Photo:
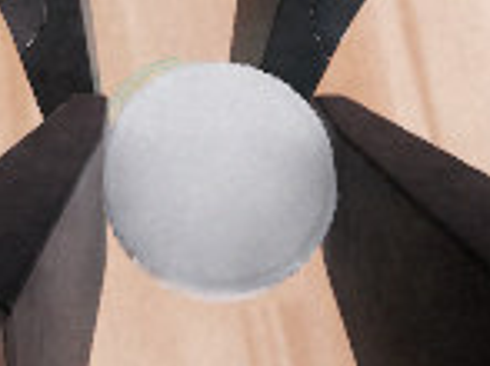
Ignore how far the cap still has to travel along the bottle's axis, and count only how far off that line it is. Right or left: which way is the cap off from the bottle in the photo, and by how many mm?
Right, 1 mm
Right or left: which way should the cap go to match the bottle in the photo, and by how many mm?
Left, 1 mm
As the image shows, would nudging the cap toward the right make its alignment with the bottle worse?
Yes
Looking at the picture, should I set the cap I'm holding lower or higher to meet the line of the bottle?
higher
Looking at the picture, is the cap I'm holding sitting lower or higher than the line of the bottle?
lower
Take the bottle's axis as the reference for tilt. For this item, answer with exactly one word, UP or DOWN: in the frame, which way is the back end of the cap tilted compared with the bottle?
UP
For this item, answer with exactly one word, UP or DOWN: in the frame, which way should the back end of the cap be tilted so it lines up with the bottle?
DOWN
